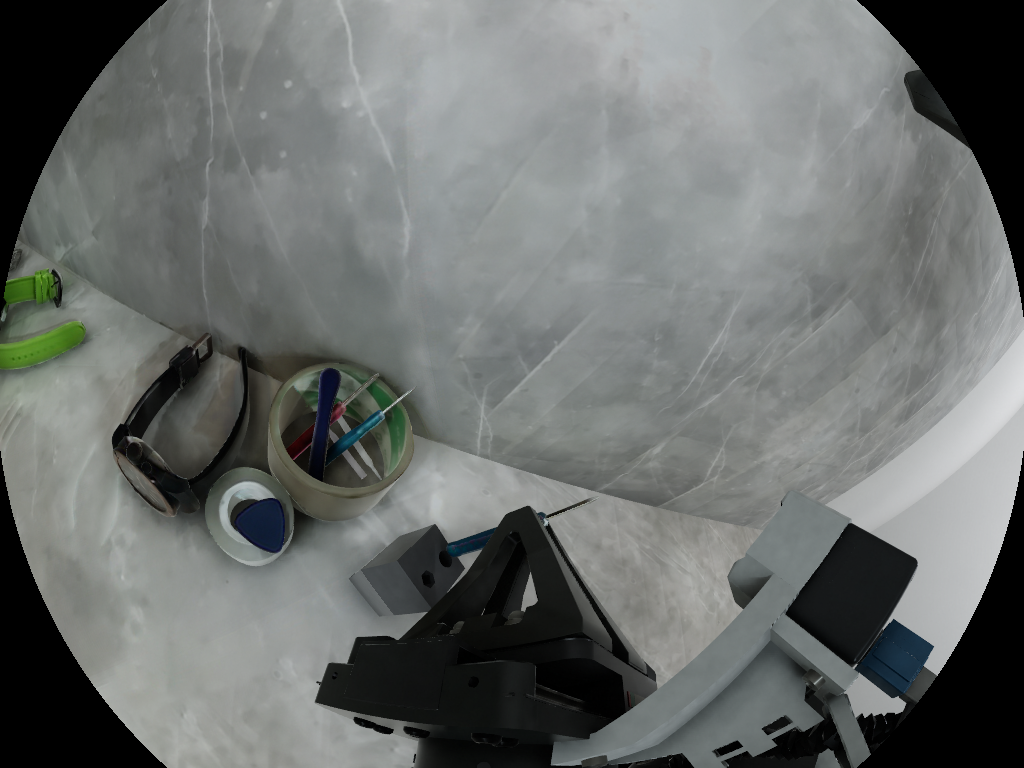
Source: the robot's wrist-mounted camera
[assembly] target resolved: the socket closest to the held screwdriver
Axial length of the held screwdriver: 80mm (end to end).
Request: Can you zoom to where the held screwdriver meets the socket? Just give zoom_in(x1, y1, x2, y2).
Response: zoom_in(410, 500, 510, 600)
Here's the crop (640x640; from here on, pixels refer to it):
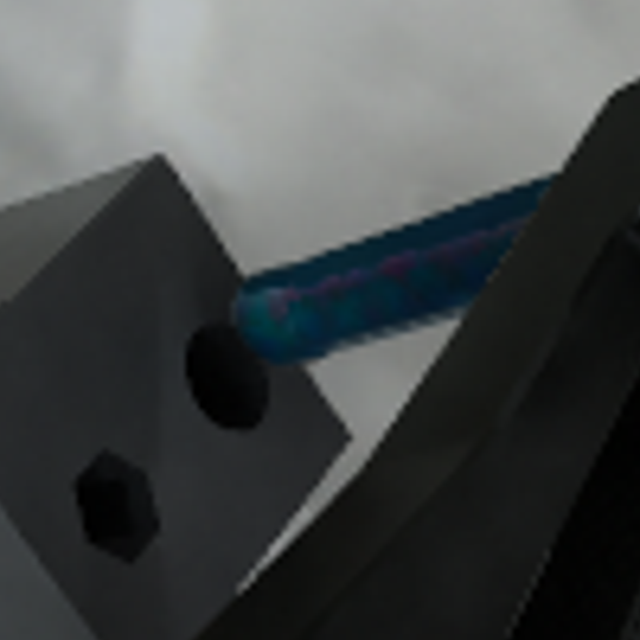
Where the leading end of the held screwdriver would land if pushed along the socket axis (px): [241, 327]

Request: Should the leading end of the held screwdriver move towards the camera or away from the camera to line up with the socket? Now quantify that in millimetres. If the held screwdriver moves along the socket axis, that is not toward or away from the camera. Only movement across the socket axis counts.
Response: 3 mm towards

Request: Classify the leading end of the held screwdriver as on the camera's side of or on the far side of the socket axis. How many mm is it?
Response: 3 mm to the far side
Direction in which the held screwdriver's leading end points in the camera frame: [-0.84, 0.46, 0.30]
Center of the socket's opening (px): [227, 378]
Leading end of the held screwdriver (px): [251, 324]
